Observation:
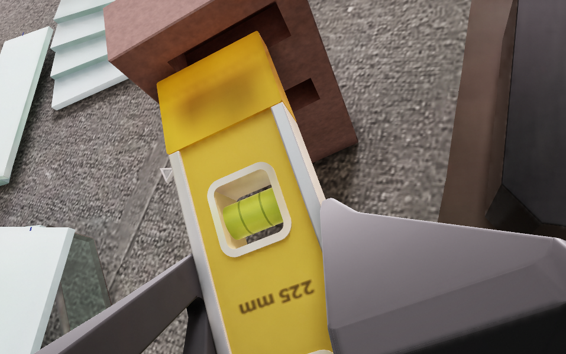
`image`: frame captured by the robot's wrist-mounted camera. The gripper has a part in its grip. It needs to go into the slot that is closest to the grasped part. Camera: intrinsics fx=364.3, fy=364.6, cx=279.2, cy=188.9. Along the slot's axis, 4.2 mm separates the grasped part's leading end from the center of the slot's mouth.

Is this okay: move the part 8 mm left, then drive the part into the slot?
Not yet. That move goes the wrong way. Tilt the part's tail end 9° to the near side, pivoting on its leading end. Shift the part 8 mm right. Then guide it straight in.
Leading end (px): (210, 63)
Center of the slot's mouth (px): (230, 48)
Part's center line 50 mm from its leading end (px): (252, 196)
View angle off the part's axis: 51°
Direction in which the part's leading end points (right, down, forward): [-0.31, -0.90, 0.31]
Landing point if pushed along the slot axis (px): (208, 54)
